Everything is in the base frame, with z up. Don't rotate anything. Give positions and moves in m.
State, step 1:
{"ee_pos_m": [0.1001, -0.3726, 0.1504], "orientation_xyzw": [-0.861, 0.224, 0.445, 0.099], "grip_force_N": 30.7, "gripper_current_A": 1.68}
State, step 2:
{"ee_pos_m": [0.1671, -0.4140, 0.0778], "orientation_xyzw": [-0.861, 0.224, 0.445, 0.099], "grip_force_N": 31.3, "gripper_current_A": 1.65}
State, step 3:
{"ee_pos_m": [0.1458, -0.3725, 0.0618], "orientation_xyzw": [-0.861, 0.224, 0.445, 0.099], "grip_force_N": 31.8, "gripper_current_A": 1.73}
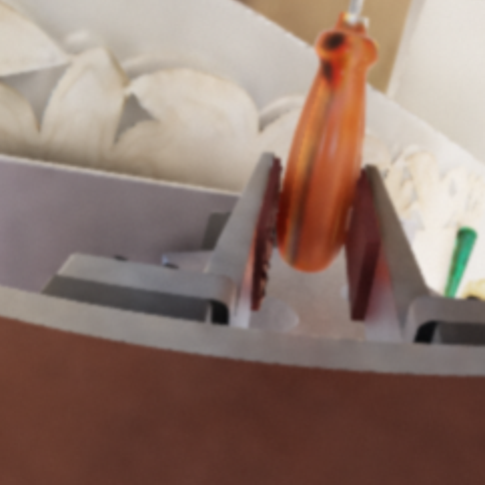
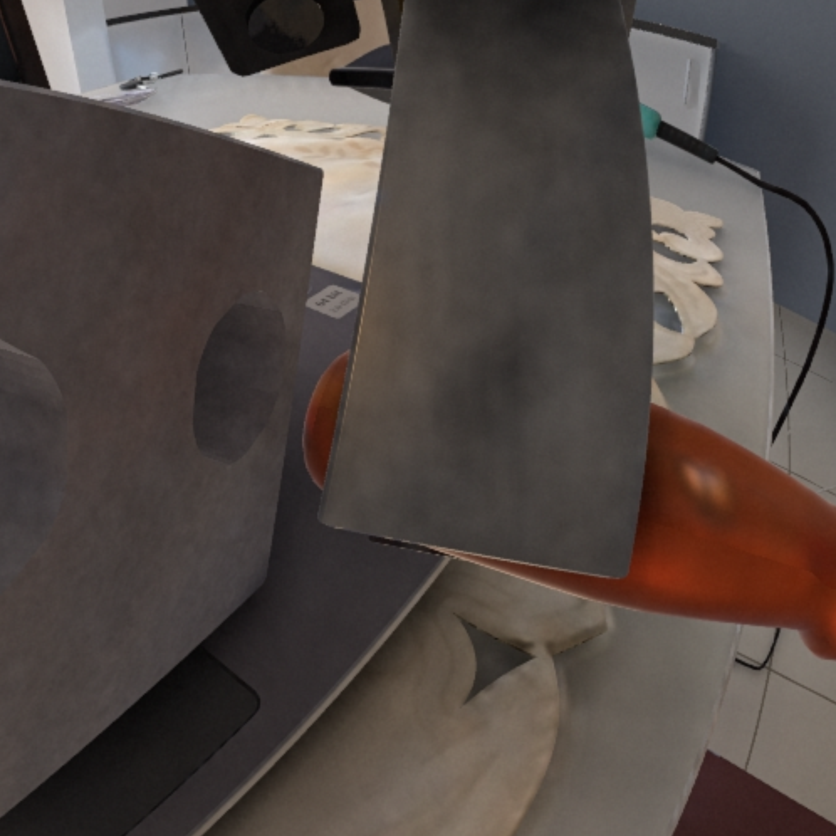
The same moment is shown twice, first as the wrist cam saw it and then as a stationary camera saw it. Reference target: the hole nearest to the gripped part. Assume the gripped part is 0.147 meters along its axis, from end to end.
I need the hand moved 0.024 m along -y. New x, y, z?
[0.1458, -0.3965, 0.0618]

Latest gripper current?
1.73 A

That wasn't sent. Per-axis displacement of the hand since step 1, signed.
[0.0457, 0.0001, -0.0886]
